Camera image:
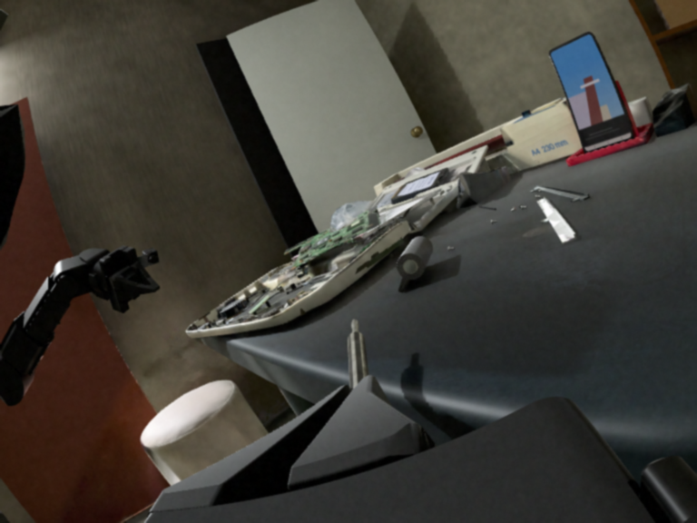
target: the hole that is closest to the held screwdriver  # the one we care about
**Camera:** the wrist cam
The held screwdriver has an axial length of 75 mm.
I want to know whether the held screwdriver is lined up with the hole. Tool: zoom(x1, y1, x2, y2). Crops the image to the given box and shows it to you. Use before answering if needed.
zoom(290, 230, 450, 390)
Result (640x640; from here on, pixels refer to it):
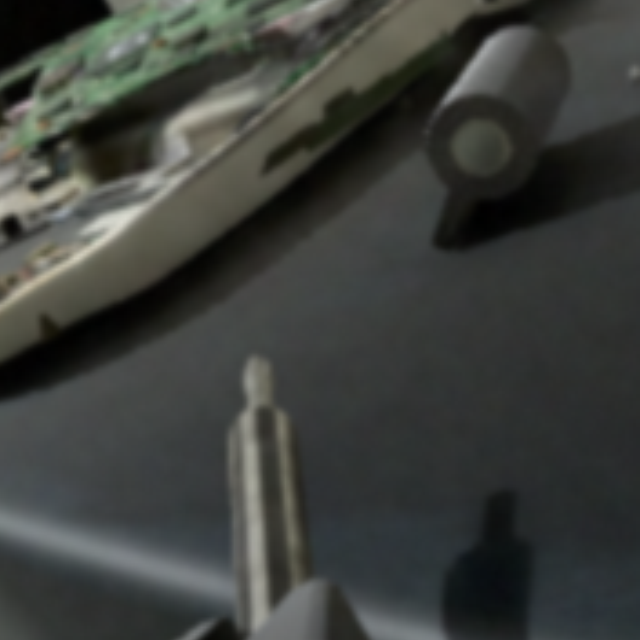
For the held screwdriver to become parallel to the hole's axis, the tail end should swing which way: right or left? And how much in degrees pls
Left, 21°
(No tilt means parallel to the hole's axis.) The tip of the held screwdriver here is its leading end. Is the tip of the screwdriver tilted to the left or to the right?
The tip is tilted to the left.
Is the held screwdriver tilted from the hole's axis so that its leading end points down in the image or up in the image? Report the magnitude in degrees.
Up, 3°
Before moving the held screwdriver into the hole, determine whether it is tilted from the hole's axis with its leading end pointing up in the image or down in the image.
Up
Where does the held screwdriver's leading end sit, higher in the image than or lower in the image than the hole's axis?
Higher
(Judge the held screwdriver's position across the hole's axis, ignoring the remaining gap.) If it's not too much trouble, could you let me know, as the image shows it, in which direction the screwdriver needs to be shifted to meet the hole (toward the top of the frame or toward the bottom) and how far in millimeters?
Toward the bottom of the frame, 3.0 mm
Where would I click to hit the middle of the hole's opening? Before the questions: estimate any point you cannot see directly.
[480, 147]
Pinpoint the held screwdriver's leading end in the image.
[257, 360]
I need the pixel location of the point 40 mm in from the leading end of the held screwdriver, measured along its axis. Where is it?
[276, 590]
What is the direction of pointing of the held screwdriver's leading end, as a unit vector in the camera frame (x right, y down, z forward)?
[-0.03, -0.38, 0.93]
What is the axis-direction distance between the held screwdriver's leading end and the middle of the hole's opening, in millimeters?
88.1 mm
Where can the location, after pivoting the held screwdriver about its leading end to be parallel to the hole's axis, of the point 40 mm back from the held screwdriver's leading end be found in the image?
[111, 554]
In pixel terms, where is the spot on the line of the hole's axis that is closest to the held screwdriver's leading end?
[334, 395]
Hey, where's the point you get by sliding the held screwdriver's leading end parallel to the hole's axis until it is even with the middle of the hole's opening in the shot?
[428, 125]
